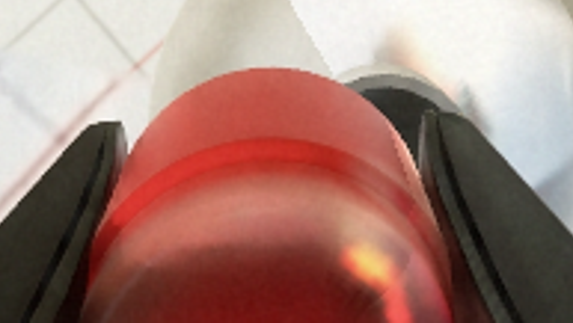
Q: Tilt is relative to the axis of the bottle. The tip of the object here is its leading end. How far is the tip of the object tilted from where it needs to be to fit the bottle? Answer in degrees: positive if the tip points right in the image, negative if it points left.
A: -3°

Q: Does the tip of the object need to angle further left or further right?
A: Further right

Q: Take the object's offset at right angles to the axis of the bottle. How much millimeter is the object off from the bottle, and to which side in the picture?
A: 12.0 mm to the left

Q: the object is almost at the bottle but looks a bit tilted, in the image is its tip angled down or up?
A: its tip is angled up.

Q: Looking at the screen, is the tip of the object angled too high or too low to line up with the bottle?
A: Too high

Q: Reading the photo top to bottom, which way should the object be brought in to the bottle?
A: Toward the bottom
